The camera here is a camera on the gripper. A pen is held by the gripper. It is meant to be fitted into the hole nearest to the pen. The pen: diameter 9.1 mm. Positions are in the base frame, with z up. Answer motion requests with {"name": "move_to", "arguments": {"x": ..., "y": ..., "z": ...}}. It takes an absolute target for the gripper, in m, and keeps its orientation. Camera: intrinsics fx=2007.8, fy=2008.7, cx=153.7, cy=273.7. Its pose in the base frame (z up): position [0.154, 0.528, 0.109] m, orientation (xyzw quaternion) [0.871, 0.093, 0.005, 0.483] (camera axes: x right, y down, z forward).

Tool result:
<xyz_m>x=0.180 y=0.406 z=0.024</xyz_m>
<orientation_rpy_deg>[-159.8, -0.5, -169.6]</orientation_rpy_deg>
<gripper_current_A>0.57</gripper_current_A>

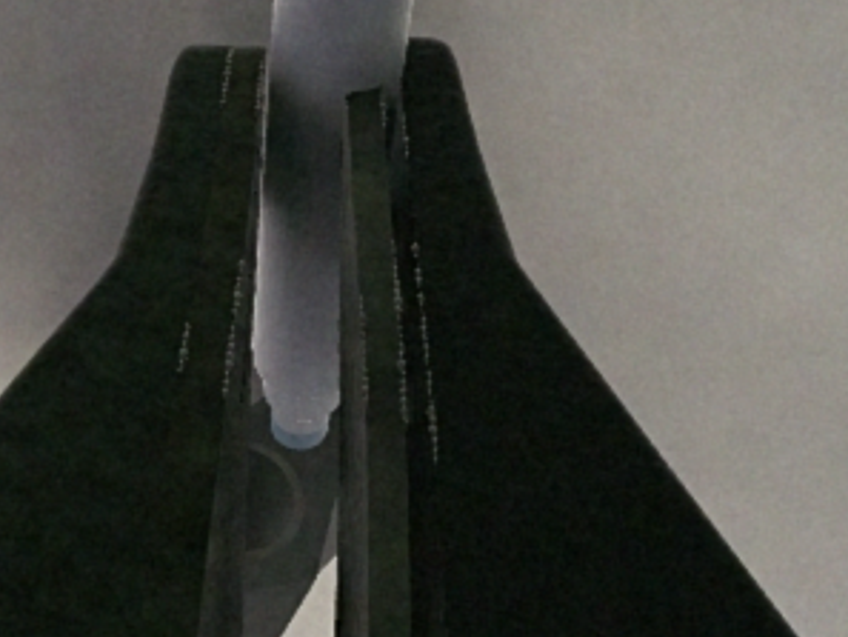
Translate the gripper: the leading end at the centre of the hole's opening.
{"name": "move_to", "arguments": {"x": 0.176, "y": 0.398, "z": 0.026}}
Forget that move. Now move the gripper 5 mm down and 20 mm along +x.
{"name": "move_to", "arguments": {"x": 0.200, "y": 0.406, "z": 0.019}}
